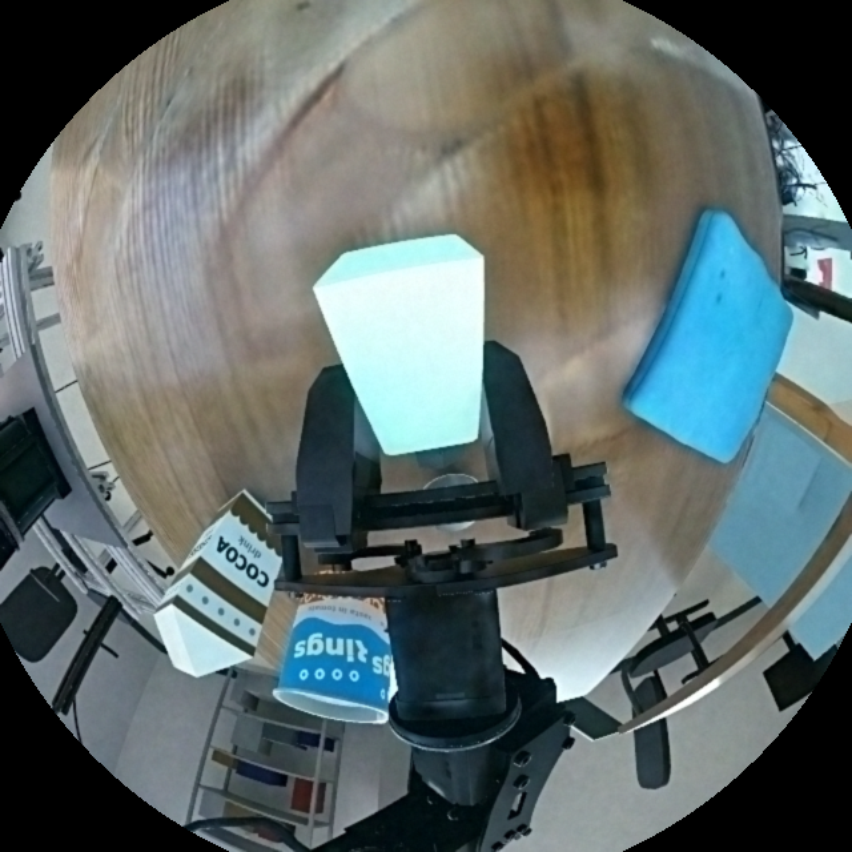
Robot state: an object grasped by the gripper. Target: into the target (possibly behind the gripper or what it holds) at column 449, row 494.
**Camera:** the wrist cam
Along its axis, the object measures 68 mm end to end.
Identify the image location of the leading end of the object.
(436, 446)

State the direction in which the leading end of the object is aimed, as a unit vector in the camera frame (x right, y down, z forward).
[0.14, 0.74, 0.66]

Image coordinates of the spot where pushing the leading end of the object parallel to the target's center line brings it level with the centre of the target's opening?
(450, 500)

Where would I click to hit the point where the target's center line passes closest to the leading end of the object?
(435, 440)

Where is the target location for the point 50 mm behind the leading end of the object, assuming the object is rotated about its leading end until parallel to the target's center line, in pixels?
(398, 308)

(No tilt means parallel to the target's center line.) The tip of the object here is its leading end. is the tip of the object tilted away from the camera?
yes

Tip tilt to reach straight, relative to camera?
12° toward the camera.

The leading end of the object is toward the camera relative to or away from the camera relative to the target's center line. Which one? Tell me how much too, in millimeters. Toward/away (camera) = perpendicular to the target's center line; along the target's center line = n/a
toward, 3.9 mm

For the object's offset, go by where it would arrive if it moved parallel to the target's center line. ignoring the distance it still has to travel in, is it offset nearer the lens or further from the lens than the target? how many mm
nearer the lens, 3.9 mm

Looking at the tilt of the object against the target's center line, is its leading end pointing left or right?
left

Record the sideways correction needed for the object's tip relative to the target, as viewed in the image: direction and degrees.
Right, 4°

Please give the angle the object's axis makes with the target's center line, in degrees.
12 degrees
